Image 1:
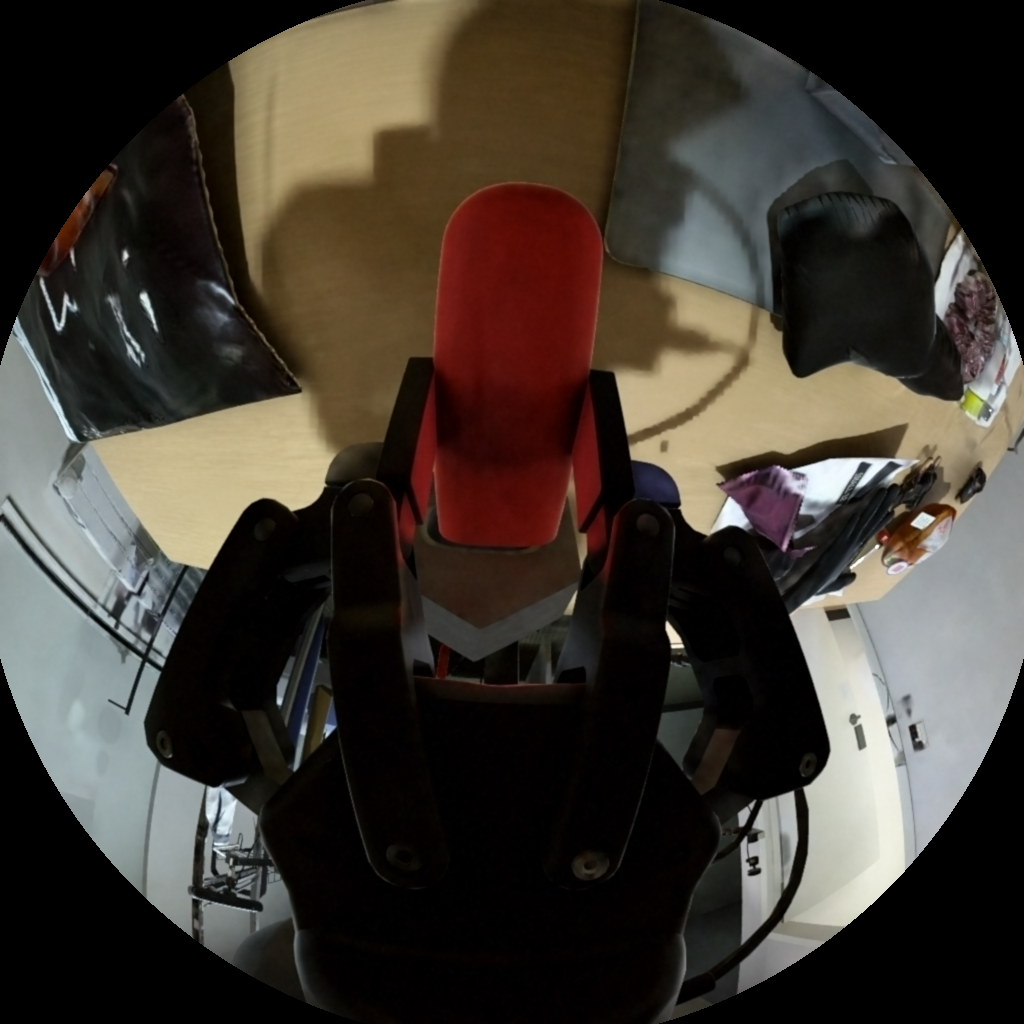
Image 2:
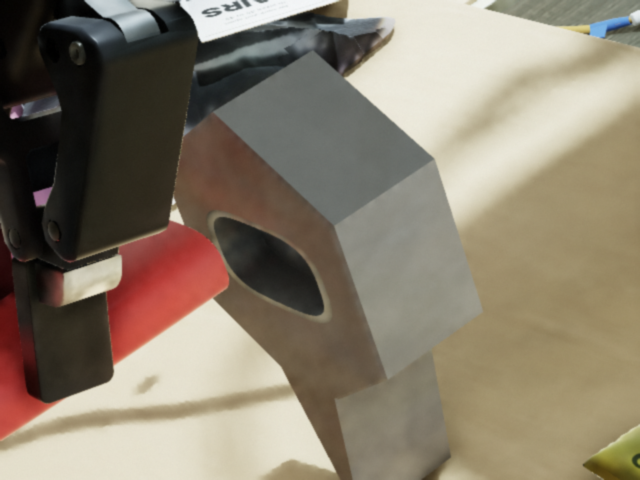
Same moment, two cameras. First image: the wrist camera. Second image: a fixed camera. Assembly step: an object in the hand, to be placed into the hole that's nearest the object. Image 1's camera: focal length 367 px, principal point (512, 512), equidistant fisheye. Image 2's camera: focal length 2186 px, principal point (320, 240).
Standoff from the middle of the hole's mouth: 20.7 mm
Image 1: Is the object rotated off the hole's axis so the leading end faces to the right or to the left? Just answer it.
Right
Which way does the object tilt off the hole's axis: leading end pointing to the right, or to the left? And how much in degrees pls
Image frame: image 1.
Right, 4°
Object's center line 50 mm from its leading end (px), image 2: (31, 350)
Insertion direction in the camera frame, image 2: [0.76, -0.50, 0.42]
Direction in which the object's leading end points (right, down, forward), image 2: [0.71, -0.51, 0.48]
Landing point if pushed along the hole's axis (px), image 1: (492, 559)
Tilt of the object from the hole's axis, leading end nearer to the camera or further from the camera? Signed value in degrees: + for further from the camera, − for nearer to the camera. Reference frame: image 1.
1
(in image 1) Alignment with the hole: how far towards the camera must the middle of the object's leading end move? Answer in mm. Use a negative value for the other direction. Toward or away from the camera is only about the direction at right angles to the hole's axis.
-16.4
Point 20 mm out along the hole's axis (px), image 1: (487, 492)
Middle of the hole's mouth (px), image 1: (482, 526)
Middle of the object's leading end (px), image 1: (498, 525)
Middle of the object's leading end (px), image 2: (178, 248)
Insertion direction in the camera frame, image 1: [-0.15, 0.68, 0.72]
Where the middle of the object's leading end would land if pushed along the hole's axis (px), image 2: (239, 209)
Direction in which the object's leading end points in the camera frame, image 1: [-0.08, 0.68, 0.73]
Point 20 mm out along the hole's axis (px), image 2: (209, 304)
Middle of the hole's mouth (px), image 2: (267, 265)
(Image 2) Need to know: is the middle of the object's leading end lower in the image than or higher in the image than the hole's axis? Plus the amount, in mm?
Higher, 16.8 mm
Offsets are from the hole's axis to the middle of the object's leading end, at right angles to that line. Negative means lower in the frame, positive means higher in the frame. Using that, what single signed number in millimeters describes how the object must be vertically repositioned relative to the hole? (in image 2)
-16.8 mm
